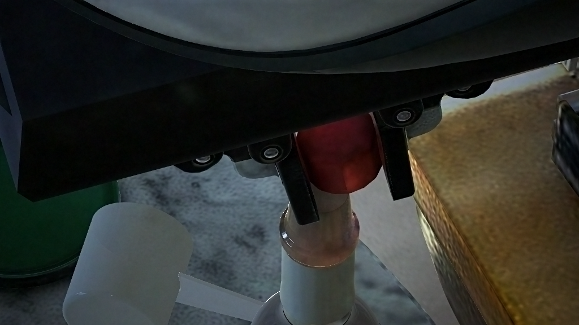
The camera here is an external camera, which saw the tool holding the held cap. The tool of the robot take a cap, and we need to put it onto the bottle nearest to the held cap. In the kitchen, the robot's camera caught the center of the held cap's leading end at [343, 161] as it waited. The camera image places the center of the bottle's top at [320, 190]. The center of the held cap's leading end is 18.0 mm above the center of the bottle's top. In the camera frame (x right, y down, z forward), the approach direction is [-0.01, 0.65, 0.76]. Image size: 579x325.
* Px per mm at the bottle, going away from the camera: 2.5

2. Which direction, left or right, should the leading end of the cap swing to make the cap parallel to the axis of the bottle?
Left

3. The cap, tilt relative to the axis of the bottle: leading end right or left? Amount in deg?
Right, 11°

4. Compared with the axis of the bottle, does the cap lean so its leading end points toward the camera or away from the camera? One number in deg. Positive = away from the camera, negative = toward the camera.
4

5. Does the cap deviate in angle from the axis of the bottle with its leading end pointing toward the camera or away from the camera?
Away

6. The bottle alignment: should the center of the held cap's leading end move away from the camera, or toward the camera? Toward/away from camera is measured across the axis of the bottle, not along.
Away
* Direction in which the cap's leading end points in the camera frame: [0.18, 0.59, 0.79]
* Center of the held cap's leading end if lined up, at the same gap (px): [321, 152]
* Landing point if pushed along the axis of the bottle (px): [341, 198]
